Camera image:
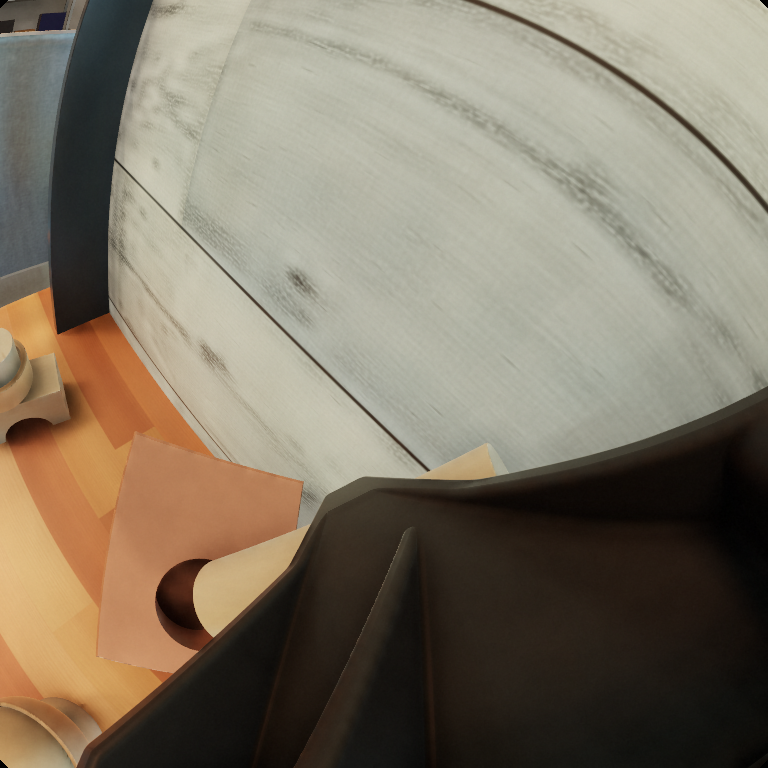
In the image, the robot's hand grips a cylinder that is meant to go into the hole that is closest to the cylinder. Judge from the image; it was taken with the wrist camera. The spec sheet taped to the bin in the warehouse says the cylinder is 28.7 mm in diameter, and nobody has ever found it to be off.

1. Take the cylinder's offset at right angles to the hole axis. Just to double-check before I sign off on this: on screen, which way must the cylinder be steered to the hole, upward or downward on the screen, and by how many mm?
Downward, 3.9 mm
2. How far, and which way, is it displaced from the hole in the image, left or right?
7.3 mm right
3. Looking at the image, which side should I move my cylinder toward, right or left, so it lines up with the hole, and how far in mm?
Left, 7.3 mm
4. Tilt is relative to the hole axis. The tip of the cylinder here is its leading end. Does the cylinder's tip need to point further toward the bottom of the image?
No
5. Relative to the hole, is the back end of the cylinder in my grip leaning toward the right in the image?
Yes
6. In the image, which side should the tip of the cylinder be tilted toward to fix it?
Right
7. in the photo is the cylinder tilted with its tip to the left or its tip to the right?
left
